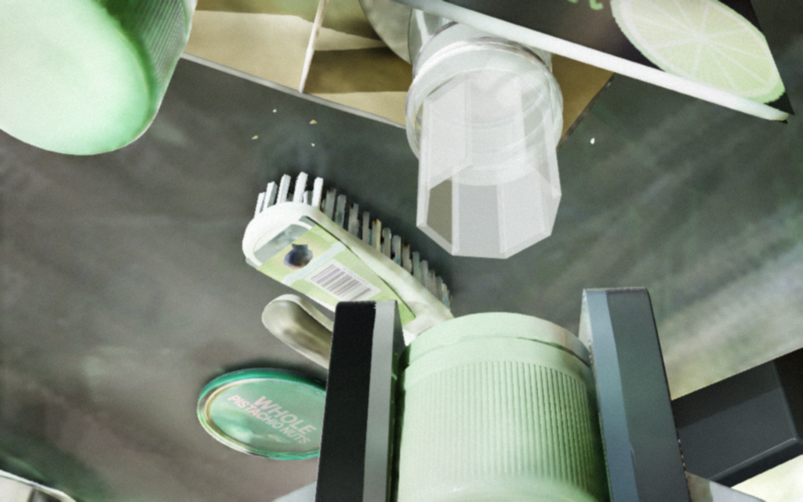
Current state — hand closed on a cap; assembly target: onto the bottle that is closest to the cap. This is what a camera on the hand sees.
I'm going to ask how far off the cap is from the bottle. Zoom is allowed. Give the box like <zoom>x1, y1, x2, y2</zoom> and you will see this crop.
<zoom>200, 2, 700, 502</zoom>
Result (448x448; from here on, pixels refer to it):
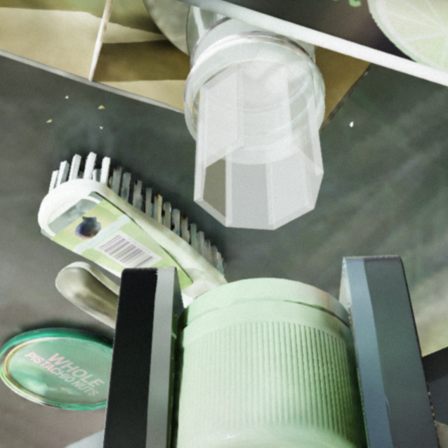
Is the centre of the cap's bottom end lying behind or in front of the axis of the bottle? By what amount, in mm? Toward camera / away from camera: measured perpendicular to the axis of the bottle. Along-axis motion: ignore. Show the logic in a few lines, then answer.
Leading end at (263, 337), bottle at (257, 187)
Gap along the axis ≈ 24.4 mm
Pushed straight on, it lands at (258, 210)
Its miss has a component of 23.4 px away from the viewer
Scale that way ≈ 4.43 px/mm
Offset = 23.4 / 4.43 = 5.3 mm
Final answer: 5.3 mm behind
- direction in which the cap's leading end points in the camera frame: [0.04, -0.68, 0.73]
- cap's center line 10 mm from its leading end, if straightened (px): (266, 402)
